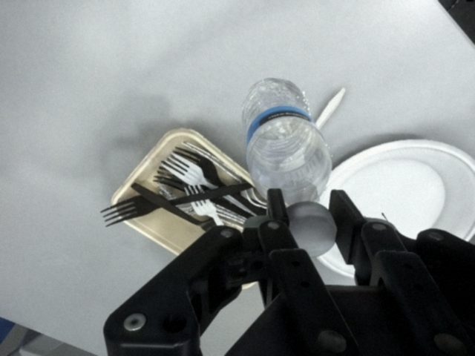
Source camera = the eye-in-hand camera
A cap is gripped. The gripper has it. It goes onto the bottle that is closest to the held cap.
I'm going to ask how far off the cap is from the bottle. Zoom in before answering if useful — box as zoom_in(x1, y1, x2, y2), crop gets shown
zoom_in(230, 130, 360, 260)
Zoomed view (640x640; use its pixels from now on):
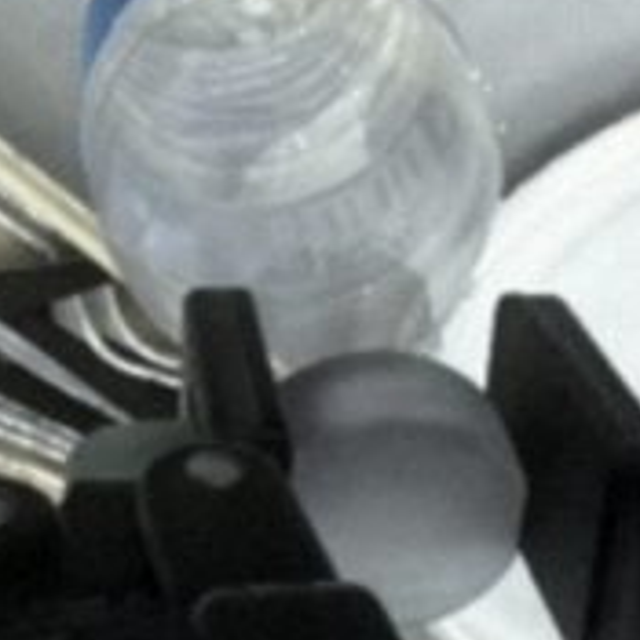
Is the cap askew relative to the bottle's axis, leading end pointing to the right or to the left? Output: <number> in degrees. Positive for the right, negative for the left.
0
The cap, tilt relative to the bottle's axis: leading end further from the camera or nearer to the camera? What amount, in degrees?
Nearer, 1°
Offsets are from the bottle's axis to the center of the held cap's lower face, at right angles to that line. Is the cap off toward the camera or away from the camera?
toward the camera
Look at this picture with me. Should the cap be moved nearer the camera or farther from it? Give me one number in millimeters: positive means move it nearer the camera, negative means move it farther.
-6 mm
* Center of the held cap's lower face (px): (364, 457)
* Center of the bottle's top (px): (343, 364)
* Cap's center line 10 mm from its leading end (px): (382, 519)
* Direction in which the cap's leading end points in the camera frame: [0.00, -0.51, 0.86]
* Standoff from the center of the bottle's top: 2.6 cm
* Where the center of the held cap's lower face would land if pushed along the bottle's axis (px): (327, 326)
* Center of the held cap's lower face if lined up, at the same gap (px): (382, 498)
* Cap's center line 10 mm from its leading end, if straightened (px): (381, 518)
